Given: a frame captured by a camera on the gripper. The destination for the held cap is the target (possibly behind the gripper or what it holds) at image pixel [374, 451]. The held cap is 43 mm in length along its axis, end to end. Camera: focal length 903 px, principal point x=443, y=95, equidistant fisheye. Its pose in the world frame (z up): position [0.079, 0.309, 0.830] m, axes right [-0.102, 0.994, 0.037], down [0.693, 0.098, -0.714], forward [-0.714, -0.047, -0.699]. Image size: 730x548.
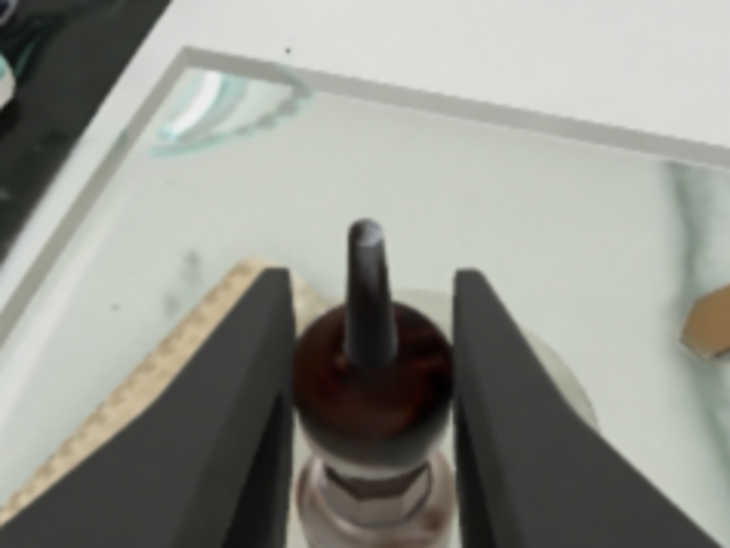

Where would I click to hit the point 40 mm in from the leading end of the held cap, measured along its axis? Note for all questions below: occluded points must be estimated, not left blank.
x=365, y=245
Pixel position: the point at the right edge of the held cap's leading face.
x=450, y=408
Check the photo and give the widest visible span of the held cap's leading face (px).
151 px
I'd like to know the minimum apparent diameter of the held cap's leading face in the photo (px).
133 px
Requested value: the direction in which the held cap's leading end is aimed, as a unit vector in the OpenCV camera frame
[-0.04, 0.70, 0.71]
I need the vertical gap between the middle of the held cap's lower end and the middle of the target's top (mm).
10 mm
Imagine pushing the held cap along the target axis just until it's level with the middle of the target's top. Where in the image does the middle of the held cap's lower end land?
x=376, y=442
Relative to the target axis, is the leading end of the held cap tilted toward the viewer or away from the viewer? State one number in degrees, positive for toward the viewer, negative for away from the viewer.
-1
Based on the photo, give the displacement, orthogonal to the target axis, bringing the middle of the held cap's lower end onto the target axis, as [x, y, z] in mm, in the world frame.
[1.6, 0.0, 0.0]
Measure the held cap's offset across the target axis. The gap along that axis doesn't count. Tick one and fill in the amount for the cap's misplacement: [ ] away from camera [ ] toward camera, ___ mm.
Away from camera, 2 mm
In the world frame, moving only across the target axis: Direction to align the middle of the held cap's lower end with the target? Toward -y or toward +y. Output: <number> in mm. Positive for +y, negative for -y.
0
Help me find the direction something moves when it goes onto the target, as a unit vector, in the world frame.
[0.00, 0.00, -1.00]
